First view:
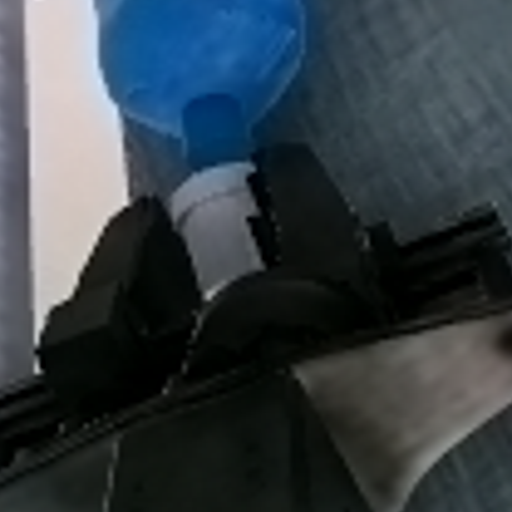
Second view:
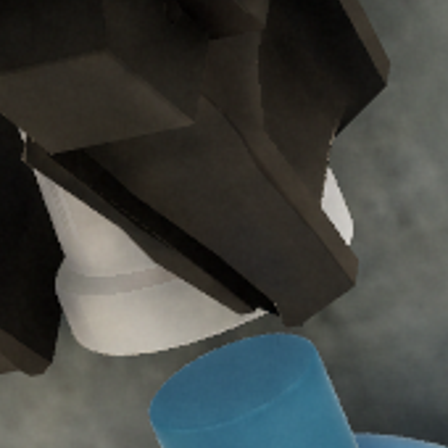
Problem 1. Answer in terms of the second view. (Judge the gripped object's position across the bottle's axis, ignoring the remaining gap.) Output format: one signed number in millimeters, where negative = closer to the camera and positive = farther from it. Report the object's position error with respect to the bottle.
2

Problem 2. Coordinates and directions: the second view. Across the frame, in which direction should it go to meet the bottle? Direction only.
left

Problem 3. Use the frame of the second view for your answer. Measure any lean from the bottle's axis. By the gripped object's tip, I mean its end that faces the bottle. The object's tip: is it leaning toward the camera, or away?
toward

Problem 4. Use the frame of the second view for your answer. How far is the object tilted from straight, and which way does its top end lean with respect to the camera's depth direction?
4.2 degrees, top end away from the camera

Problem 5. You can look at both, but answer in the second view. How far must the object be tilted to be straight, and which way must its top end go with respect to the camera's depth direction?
4.2 degrees, top end toward the camera
